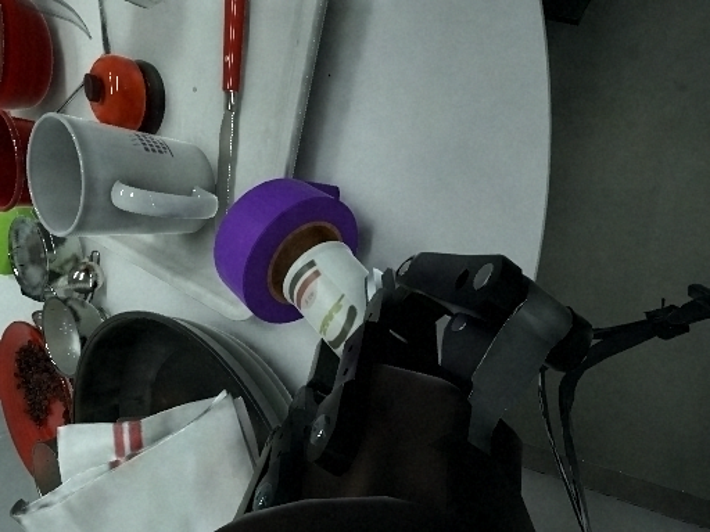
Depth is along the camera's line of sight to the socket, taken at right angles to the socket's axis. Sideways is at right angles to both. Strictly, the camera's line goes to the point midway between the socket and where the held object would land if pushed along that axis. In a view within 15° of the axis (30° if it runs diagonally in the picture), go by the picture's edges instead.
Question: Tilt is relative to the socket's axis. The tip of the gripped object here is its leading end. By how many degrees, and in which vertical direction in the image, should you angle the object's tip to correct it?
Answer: 10° down
